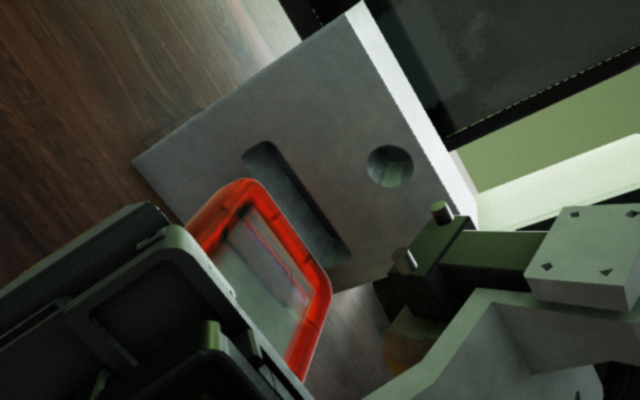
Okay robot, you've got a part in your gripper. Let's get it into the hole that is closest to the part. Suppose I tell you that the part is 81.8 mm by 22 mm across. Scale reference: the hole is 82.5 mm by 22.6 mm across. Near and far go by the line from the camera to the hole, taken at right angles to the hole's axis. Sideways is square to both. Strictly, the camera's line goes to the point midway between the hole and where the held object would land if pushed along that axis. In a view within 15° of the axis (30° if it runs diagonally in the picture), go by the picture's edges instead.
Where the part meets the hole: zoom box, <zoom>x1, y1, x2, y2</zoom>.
<zoom>140, 100, 380, 340</zoom>
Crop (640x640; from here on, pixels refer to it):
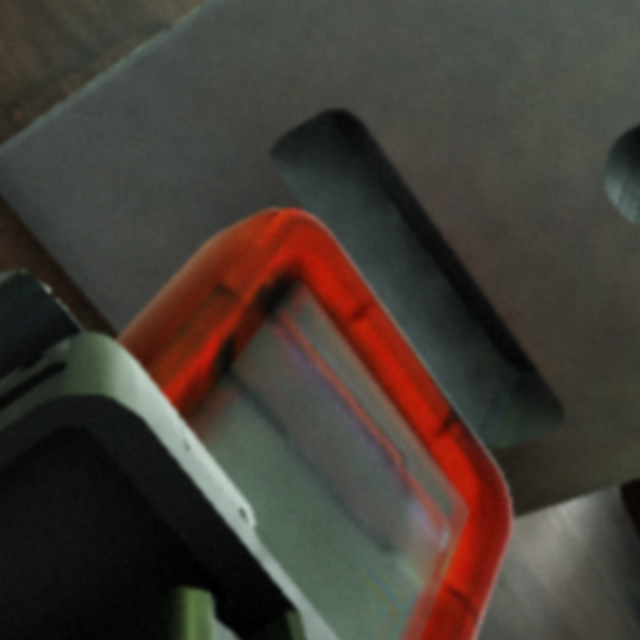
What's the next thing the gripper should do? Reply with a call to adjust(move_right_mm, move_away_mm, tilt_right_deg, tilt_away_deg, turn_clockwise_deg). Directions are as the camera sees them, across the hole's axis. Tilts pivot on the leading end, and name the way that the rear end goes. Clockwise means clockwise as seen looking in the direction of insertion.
adjust(-0.3, -9.8, 0, 0, -1)
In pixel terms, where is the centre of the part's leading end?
[382, 363]
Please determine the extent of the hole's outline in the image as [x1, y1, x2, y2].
[259, 98, 575, 454]
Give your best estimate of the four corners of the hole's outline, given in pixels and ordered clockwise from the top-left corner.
[259, 148], [345, 98], [575, 423], [488, 454]
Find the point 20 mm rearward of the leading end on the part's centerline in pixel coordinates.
[346, 426]
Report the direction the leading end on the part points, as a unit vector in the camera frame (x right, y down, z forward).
[0.26, -0.51, 0.82]
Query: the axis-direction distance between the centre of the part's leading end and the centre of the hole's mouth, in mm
14.2
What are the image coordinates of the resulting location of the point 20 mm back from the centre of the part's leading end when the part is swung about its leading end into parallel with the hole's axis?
[346, 426]
